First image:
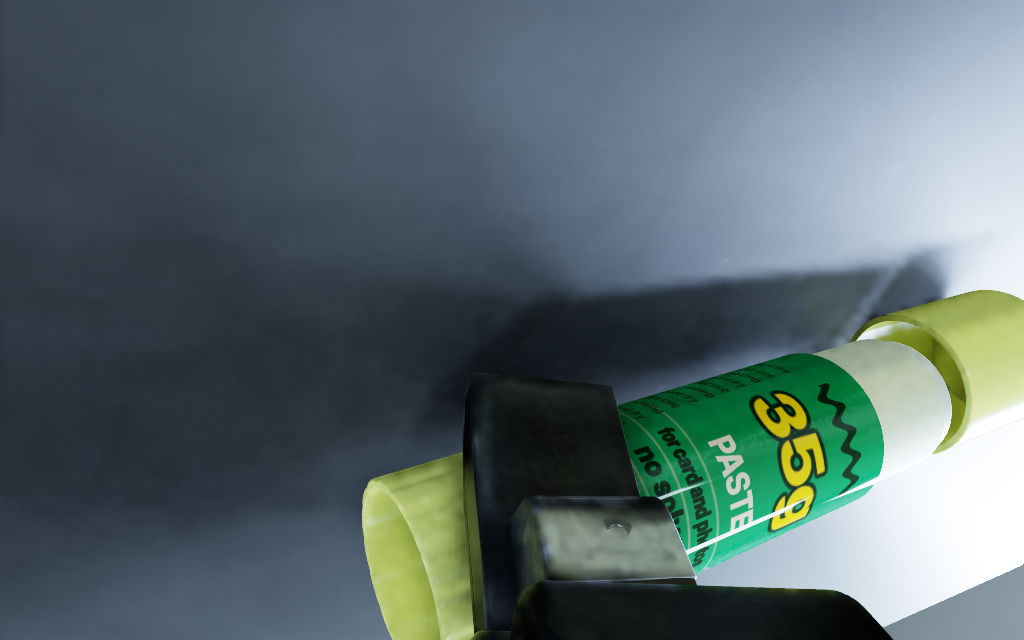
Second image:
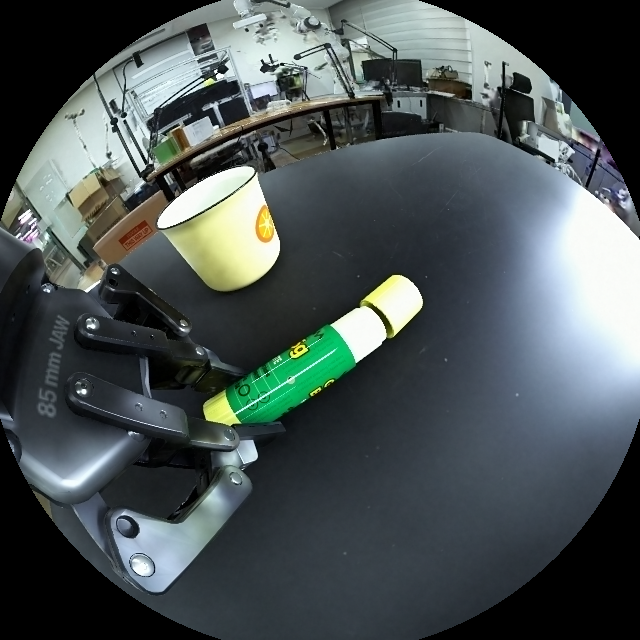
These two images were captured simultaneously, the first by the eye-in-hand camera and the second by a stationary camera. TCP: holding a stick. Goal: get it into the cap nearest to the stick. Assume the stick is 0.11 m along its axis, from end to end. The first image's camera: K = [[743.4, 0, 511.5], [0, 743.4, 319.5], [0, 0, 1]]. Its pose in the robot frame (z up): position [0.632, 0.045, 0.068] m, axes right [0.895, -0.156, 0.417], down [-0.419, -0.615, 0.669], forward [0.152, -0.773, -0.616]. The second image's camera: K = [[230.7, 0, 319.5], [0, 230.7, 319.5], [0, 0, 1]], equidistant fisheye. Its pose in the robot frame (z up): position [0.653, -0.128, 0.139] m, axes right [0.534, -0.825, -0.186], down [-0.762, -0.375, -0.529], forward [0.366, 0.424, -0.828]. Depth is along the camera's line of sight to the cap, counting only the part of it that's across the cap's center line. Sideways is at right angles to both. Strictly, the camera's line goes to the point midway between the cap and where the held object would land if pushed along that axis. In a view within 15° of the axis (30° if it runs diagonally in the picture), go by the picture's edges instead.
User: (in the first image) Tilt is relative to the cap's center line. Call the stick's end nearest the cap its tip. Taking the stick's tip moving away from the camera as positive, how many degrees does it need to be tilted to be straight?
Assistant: -6°

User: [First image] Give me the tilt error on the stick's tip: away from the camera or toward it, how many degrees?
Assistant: Away from the camera, 6°

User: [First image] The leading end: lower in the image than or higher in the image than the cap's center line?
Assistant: Lower

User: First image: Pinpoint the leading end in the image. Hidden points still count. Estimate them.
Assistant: (893, 398)

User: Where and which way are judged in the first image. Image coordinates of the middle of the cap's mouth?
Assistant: (902, 385)

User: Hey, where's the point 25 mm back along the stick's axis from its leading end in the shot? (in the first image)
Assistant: (813, 428)

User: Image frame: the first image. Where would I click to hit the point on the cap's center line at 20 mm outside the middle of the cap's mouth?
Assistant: (832, 409)

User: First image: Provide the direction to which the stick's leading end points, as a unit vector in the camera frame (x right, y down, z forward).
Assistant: [0.86, -0.18, 0.48]

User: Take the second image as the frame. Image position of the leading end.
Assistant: (373, 323)

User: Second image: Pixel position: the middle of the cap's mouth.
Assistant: (376, 319)

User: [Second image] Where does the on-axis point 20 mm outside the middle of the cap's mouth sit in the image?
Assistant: (353, 340)

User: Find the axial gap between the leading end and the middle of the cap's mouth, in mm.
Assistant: 3.7

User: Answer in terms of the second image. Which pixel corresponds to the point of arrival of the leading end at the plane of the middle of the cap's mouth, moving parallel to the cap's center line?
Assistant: (377, 319)

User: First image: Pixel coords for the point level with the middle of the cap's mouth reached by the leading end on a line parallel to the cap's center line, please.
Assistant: (906, 393)
